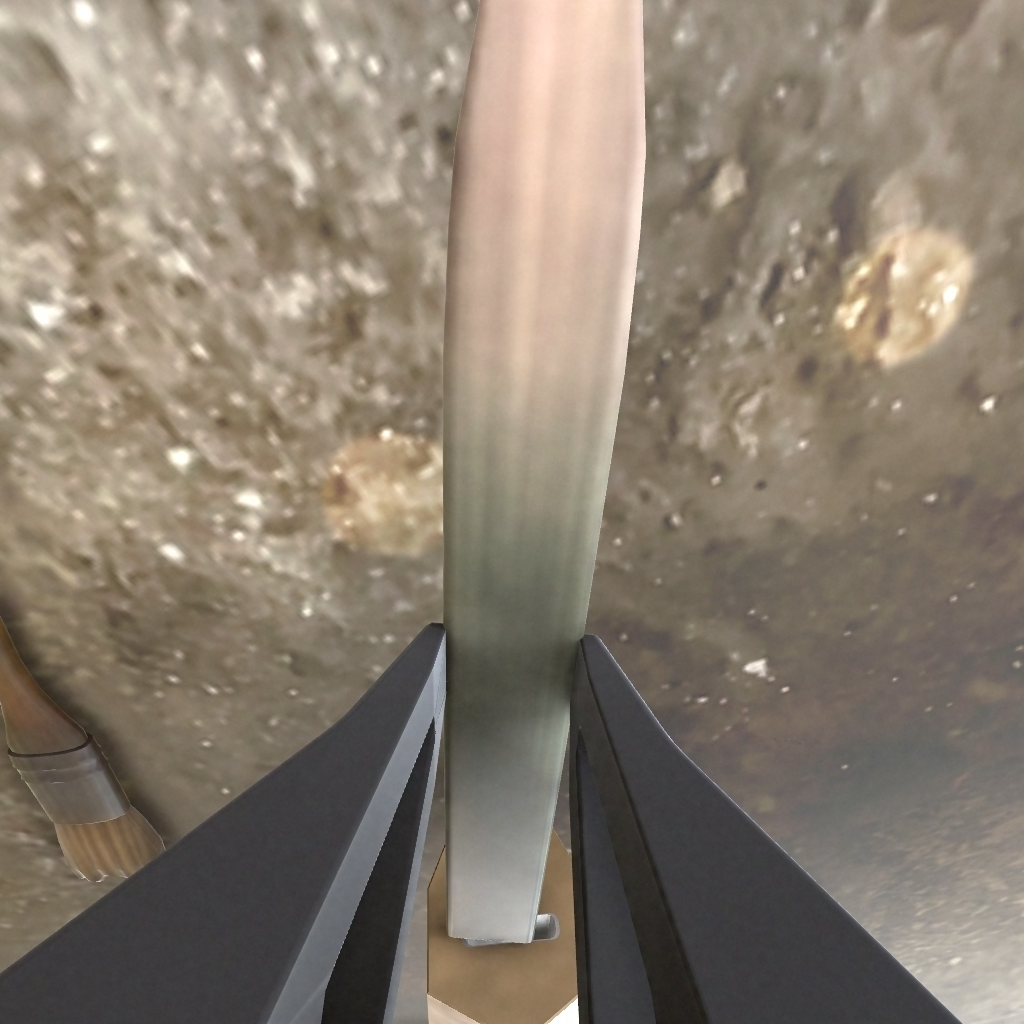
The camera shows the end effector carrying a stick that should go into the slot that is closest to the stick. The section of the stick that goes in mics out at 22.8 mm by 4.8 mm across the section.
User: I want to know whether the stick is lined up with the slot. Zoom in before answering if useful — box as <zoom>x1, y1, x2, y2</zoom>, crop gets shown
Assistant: <zoom>360, 734, 650, 1024</zoom>
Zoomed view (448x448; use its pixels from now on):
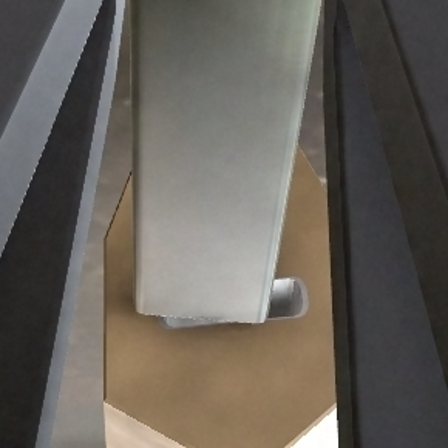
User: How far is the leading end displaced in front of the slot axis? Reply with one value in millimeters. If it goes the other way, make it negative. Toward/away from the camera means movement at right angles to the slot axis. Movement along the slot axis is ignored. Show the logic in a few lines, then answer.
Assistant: Leading end at [201, 307], slot at [232, 302]
Gap along the axis ≈ 1.3 mm
Pushed straight in, it lands at [200, 311]
Its miss has a component of 12.1 px toward the viewer
Scale that way ≈ 6.27 px/mm
Offset = 12.1 / 6.27 = 1.9 mm
Final answer: 1.9
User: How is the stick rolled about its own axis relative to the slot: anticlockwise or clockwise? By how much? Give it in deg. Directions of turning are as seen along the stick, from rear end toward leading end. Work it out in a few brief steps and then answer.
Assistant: Across its leading end, its midline runs from [135, 302] to [267, 313]
Matched to the slot, that would run from [134, 313] to [266, 302]
So it's rolled about 9° clockwise
Final answer: clockwise, 9°
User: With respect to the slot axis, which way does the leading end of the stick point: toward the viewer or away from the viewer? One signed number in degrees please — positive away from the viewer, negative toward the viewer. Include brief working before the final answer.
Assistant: Leading end at [201, 307]
50 mm back along its center line: [212, 157]
If it were straight, that would be at [210, 136]
The difference has a component of 20.7 px toward the viewer
At about 6.64 px/mm, that's 20.7 / 6.64 = 3.1 mm
Its rear end leans asin(3.1 / 50) = 4° that way, so its leading end points away from the viewer
Final answer: 4
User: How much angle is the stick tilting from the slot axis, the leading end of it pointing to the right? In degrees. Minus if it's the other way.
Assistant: -1
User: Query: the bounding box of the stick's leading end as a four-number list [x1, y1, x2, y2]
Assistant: [133, 288, 267, 327]
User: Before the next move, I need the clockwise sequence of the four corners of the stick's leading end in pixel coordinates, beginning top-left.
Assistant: [136, 288], [267, 298], [266, 327], [133, 317]
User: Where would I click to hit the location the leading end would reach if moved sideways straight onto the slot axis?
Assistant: [233, 298]
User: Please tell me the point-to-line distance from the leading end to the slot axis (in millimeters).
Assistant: 5.7 mm
